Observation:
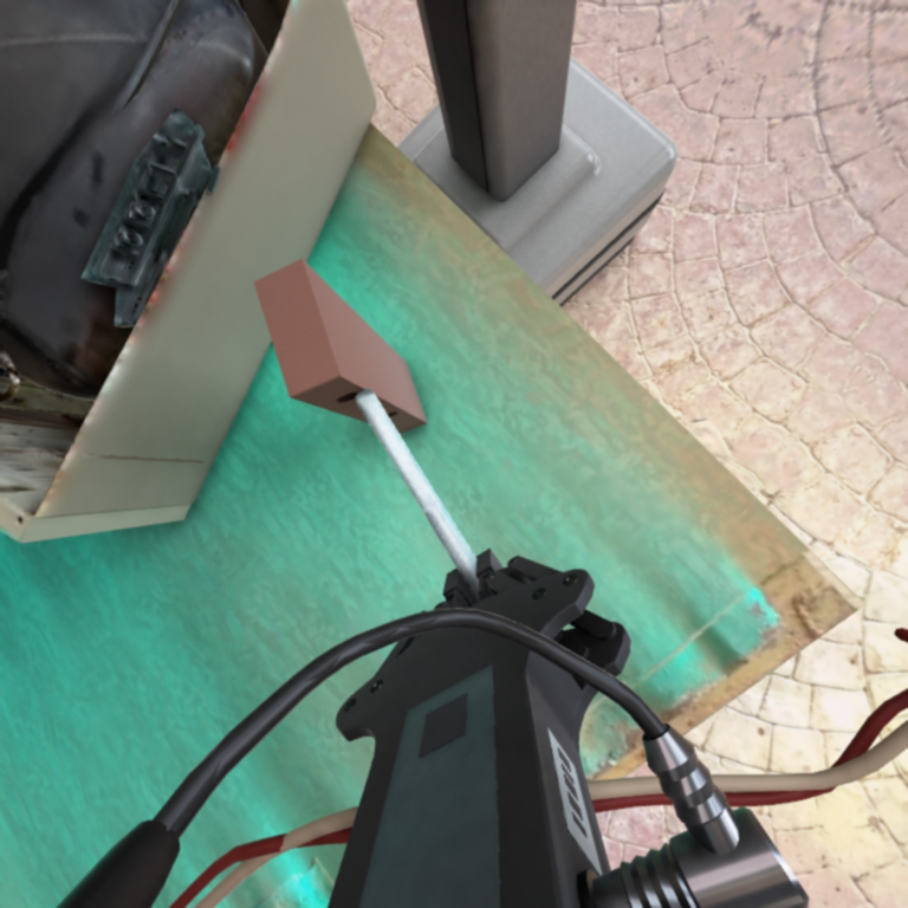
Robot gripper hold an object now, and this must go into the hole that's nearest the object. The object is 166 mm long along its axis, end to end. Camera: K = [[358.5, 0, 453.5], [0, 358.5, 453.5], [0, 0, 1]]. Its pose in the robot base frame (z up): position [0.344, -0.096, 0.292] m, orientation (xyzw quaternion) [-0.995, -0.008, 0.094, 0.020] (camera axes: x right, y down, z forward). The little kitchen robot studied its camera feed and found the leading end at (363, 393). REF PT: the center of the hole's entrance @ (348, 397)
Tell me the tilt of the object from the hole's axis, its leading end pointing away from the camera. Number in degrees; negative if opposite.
2
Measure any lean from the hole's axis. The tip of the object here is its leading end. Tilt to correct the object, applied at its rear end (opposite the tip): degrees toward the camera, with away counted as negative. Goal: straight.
-2°
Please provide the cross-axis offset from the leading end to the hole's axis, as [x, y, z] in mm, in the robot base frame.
[-7.7, -3.0, -0.6]
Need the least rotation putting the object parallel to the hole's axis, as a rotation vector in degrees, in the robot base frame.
[-2, -1, -12]
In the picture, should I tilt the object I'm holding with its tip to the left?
No
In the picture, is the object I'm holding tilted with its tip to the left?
Yes
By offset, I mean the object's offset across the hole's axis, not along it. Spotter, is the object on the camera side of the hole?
Yes
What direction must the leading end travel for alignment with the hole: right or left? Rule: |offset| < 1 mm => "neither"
left
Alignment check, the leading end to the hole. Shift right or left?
left
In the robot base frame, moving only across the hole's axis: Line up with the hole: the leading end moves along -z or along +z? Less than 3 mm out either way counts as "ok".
ok
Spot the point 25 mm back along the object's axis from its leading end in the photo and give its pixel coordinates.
(388, 436)
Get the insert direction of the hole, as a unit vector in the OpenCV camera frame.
[-0.33, -0.94, 0.10]
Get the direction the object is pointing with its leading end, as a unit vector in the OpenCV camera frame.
[-0.53, -0.84, 0.10]
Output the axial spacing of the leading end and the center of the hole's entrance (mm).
1.5
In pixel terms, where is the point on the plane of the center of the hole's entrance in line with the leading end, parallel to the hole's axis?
(362, 391)
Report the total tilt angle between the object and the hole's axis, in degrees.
13
